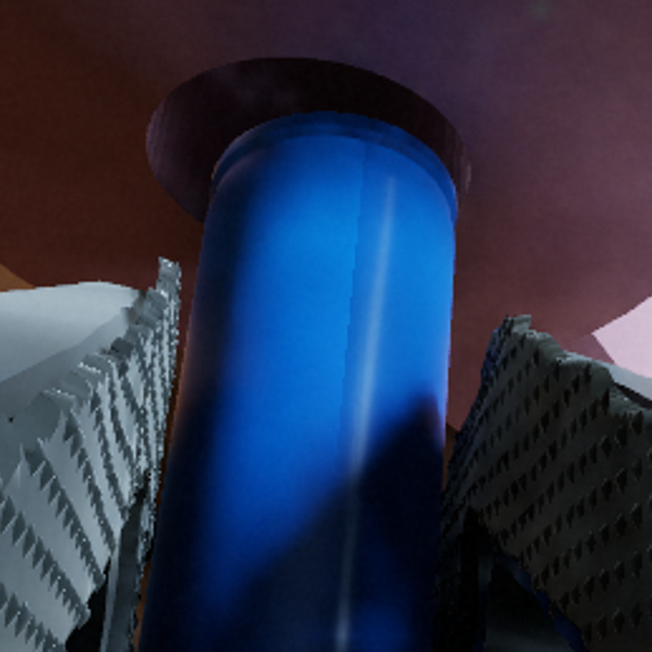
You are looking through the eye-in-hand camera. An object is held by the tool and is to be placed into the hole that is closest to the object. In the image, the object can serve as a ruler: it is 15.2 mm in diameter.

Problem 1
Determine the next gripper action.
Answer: Tilt the object's tail end 5° further from the camera, pivoting on its leading end. Shift the object 2 mm to the left. Then push it straight in.

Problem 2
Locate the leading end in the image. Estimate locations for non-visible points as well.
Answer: (334, 196)

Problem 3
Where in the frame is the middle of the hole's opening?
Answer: (308, 166)

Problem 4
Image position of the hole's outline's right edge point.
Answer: (468, 188)

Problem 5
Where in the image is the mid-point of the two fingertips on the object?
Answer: (309, 406)

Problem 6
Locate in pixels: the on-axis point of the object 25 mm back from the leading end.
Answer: (295, 566)

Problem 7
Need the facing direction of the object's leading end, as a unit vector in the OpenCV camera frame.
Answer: [0.04, -0.74, 0.68]

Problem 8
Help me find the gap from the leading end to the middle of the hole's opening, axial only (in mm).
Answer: 2 mm

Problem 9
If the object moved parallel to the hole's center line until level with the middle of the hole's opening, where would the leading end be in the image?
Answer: (336, 177)
